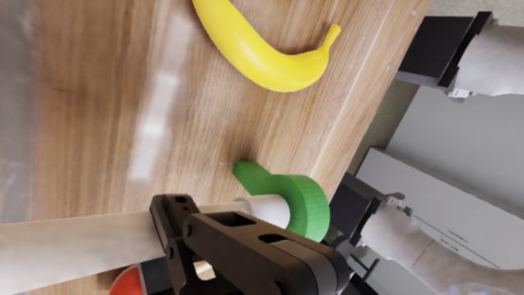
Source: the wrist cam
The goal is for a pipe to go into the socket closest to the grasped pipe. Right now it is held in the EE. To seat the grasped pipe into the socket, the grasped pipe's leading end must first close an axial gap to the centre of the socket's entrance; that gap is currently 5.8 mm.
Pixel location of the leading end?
(275, 212)

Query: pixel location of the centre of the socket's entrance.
(276, 212)

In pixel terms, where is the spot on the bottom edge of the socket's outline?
(279, 231)

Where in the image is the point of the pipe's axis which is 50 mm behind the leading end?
(234, 219)

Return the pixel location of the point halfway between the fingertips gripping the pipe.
(163, 228)

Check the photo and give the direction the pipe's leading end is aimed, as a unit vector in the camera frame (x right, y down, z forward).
[0.68, 0.10, 0.72]

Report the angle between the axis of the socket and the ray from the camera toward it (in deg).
46°

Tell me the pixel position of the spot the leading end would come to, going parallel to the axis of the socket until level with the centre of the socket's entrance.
(279, 212)

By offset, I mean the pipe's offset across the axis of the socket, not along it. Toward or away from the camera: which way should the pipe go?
Away from the camera

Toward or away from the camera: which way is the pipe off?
Toward the camera

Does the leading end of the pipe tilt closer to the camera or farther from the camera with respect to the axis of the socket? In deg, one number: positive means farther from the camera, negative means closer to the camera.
+6
